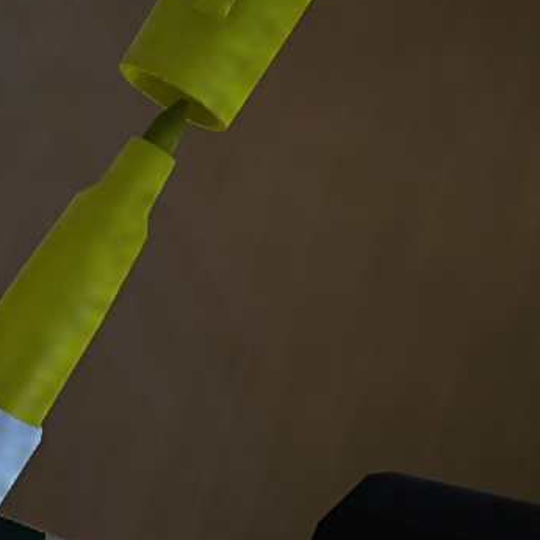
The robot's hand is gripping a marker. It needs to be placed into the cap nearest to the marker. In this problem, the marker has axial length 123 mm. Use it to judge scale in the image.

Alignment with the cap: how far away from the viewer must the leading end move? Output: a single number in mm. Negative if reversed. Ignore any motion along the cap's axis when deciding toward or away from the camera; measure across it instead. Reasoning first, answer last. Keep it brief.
Leading end at (185, 100), cap at (171, 98)
Gap along the axis ≈ 0.2 mm
Pushed straight in, it lands at (186, 98)
Its miss has a component of 6.9 px toward the viewer
Scale that way ≈ 1.98 px/mm
Offset = 6.9 / 1.98 = 3.5 mm
Answer: 3.5

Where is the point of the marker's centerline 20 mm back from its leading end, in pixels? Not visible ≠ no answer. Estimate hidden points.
(80, 265)

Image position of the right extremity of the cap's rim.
(219, 127)

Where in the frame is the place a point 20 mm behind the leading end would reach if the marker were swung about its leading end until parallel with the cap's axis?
(80, 265)
